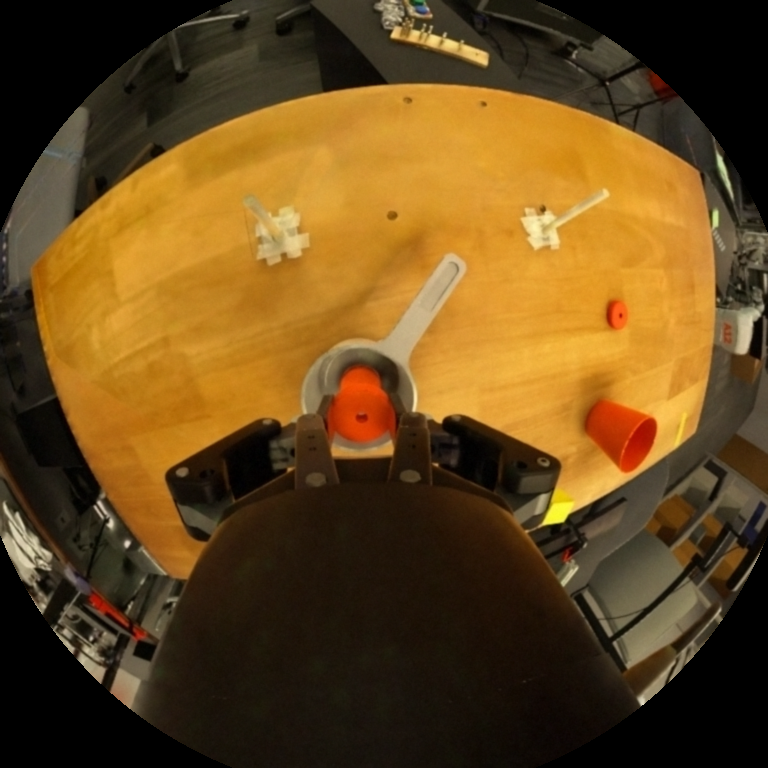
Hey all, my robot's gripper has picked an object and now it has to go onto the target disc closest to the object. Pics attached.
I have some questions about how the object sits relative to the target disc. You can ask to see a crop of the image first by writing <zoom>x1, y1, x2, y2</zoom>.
<zoom>270, 300, 440, 470</zoom>
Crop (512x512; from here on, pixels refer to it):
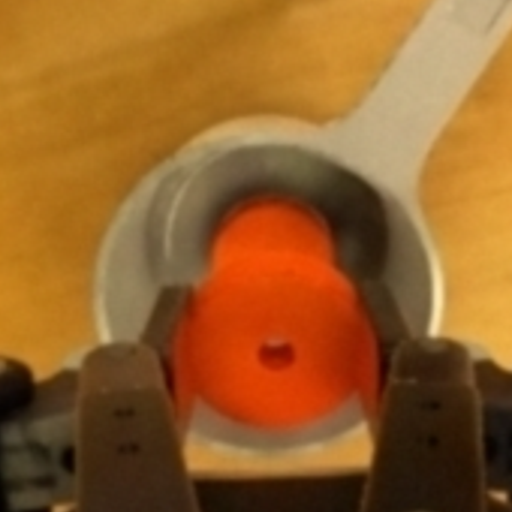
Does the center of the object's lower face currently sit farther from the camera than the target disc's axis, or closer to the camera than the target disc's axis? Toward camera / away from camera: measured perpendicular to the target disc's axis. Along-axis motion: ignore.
closer
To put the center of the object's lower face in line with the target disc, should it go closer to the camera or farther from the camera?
farther
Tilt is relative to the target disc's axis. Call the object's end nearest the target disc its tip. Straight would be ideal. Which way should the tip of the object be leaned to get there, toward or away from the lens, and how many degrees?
Away from the lens, 6.6°
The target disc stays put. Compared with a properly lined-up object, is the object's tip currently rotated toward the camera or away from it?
The tip is rotated 6.6° toward the camera.
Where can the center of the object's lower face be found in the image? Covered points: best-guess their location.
(274, 329)
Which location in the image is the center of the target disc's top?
(273, 261)
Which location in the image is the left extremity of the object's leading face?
(185, 334)
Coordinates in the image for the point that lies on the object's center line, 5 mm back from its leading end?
(275, 342)
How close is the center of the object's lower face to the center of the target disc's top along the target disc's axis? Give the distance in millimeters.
Can't tell exactly at this size: about 74 to 100 mm. A closer look would help.
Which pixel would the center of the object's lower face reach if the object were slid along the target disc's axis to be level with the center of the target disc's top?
(269, 221)
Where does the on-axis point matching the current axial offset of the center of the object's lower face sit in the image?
(279, 382)
